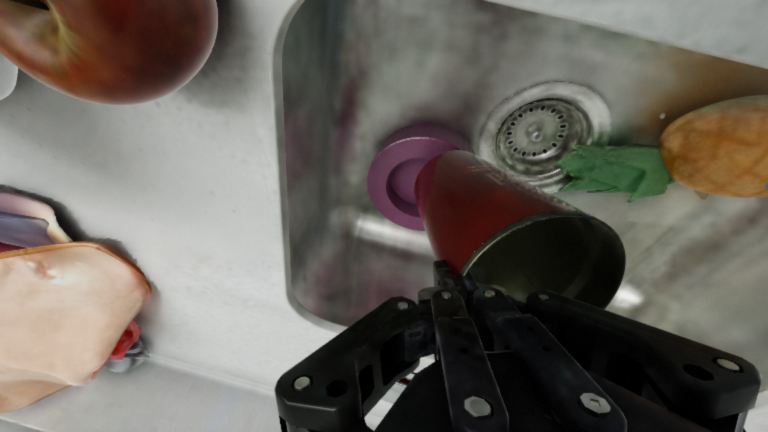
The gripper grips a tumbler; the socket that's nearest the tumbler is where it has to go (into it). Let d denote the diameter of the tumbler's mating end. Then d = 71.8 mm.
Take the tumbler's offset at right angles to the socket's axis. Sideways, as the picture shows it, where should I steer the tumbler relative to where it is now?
Further left

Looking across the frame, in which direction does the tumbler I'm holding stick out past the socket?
To the right.

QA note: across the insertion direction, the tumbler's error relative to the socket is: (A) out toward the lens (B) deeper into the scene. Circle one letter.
A

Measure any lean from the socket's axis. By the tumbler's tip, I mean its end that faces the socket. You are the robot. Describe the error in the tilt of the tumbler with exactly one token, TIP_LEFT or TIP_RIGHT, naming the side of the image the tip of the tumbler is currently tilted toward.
TIP_LEFT

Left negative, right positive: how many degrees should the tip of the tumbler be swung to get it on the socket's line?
18°

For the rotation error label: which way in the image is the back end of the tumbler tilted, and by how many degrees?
Right, 18°

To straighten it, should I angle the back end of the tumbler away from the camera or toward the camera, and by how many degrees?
Away from the camera, 13 degrees

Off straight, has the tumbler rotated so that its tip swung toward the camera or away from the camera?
Away from the camera
